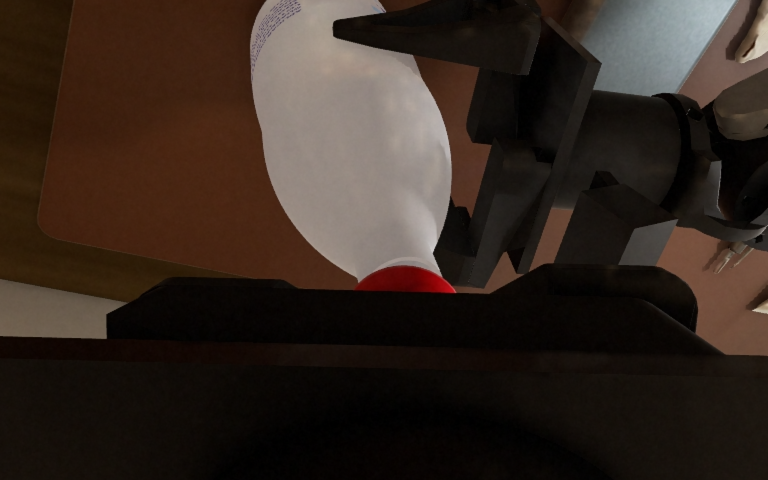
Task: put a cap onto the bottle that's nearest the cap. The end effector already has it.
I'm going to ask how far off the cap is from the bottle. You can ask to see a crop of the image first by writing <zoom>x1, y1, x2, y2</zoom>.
<zoom>300, 130, 560, 390</zoom>
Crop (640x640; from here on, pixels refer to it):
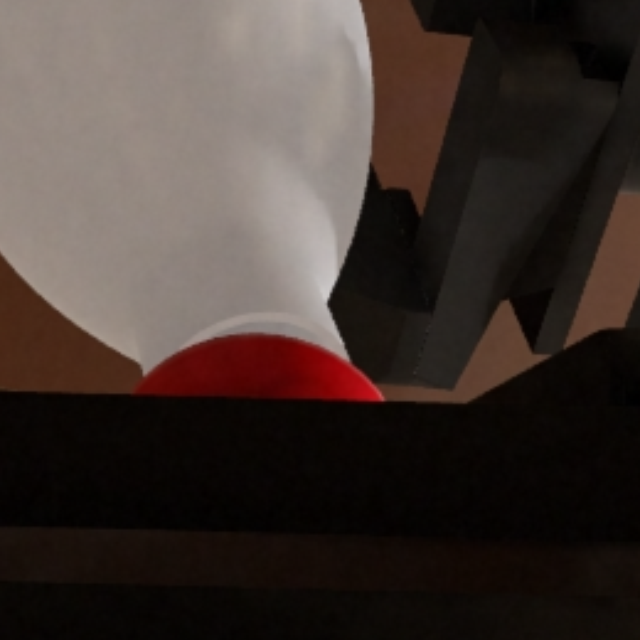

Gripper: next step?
Swing the cap's rear end 9 deg right and 14 deg to the far side, pivoting on its leading end. Shift the cap 2.2 mm right and 9.4 mm to the far side. Then guide it straight on.

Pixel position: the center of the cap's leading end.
(254,463)

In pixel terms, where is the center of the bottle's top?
(254,396)

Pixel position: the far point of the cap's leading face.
(288,583)

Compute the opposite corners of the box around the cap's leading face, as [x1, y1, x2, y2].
[108, 331, 402, 586]

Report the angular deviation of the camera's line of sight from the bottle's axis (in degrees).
41

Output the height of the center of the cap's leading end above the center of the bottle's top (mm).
21.0

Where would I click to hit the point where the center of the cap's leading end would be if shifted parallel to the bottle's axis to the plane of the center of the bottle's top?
(217,344)
